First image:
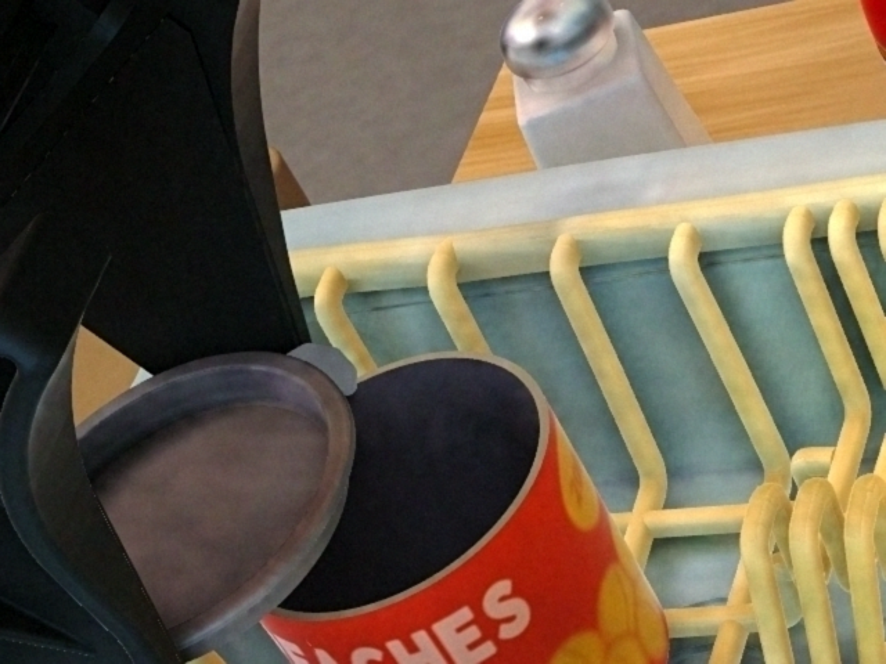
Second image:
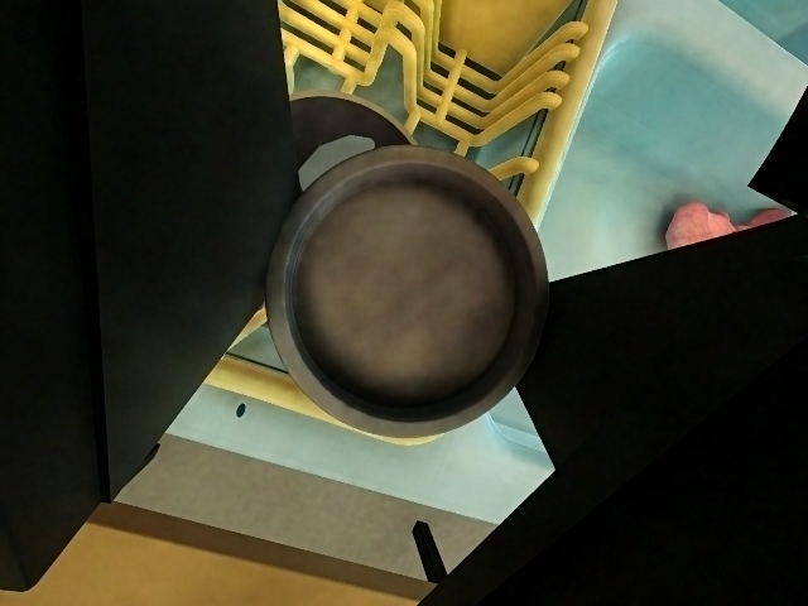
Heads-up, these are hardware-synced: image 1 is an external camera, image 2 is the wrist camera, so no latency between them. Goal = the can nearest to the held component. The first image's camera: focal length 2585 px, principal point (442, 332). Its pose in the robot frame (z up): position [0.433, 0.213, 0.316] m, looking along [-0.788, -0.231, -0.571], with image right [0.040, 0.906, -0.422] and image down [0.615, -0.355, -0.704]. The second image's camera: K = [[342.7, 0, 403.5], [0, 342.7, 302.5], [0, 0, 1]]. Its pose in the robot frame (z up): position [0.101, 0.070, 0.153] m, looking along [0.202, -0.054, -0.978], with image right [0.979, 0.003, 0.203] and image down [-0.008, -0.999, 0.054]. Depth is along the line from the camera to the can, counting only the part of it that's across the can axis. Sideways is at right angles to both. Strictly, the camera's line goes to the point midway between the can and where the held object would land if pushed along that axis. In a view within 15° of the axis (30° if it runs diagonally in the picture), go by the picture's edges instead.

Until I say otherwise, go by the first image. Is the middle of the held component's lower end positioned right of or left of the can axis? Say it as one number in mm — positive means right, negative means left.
-31.4
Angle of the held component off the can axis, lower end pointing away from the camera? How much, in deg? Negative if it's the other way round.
2
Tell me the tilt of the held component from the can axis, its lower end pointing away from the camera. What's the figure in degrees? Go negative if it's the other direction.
2
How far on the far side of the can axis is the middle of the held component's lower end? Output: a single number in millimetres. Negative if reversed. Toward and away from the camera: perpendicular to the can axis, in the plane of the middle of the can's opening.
-7.7
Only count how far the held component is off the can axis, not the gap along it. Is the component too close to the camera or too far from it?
Too close
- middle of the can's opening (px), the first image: (383, 481)
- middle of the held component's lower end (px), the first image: (189, 533)
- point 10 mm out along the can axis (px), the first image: (357, 441)
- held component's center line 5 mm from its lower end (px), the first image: (175, 513)
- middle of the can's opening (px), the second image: (332, 202)
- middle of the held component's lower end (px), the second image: (411, 294)
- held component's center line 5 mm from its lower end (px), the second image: (417, 294)
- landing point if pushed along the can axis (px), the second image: (397, 292)
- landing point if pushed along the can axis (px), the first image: (245, 610)
